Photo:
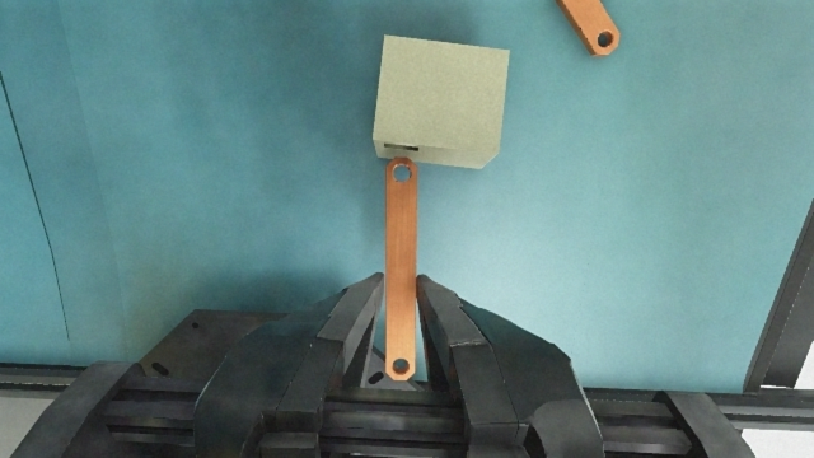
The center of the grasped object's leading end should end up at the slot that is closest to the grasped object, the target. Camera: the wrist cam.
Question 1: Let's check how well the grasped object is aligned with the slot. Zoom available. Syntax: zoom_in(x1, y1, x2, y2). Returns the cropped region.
zoom_in(360, 140, 520, 300)
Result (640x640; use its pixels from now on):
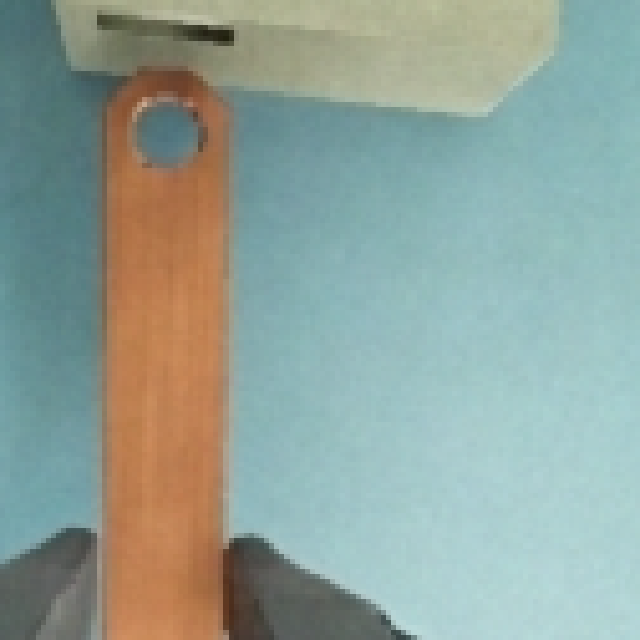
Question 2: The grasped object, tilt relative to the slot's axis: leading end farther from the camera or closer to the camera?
Closer
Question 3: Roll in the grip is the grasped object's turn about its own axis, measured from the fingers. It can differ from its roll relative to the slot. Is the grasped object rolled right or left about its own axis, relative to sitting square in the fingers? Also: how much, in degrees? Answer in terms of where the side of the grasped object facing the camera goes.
2.8 degrees right
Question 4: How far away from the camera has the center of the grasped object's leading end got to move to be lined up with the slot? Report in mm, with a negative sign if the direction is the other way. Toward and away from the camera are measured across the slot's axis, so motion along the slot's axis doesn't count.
-8.2
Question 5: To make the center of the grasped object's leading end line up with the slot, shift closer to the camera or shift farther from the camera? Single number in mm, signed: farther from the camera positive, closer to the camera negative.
-8.2
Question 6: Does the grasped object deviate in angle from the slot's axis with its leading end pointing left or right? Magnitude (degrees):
6.2 degrees left
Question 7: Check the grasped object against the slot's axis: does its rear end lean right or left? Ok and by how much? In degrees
6.2 degrees right
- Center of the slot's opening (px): (165, 29)
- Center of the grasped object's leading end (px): (166, 70)
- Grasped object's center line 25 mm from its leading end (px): (165, 294)
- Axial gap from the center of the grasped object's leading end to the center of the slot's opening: 2.4 mm
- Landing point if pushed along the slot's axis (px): (169, 49)
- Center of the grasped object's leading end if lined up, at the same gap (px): (163, 51)
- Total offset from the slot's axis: 8.3 mm
